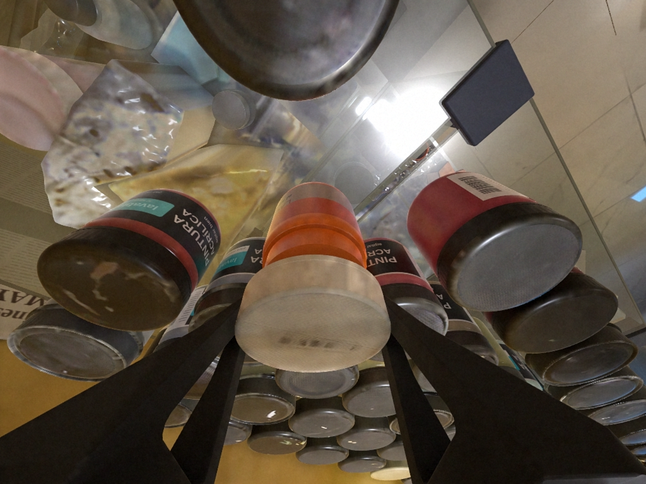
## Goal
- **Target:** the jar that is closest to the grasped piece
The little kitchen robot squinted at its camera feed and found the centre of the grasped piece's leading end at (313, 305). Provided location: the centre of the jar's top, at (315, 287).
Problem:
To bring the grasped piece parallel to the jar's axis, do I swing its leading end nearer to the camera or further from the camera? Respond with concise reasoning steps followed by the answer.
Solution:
If it were straight, the grasped piece would be seen about 49° from end-on
It's seen about 54° from end-on
Its back end leans 54 - 49 = 5° further from the camera, so its leading end points nearer to the camera
Final answer: further

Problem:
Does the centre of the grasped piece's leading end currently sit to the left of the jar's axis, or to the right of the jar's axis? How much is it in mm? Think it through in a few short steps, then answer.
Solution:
Leading end at (313, 305), jar at (315, 287)
Gap along the axis ≈ 11.7 mm
Pushed straight on, it lands at (313, 287)
Its miss has a component of 1.1 px to the left
Scale that way ≈ 1.95 px/mm
Offset = 1.1 / 1.95 = 0.6 mm
Final answer: left, 0.6 mm

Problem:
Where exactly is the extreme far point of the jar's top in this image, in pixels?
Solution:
(315, 322)

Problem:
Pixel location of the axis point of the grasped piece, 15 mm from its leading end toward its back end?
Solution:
(313, 335)

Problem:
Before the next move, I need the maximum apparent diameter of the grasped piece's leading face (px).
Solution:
139 px

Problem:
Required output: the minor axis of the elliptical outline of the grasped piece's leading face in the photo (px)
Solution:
85 px

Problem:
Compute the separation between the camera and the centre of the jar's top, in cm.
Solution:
11.9 cm

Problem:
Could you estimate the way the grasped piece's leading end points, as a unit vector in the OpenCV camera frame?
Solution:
[-0.03, -0.62, 0.78]

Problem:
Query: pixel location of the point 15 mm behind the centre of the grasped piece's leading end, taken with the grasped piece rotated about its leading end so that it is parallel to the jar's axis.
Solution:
(313, 333)
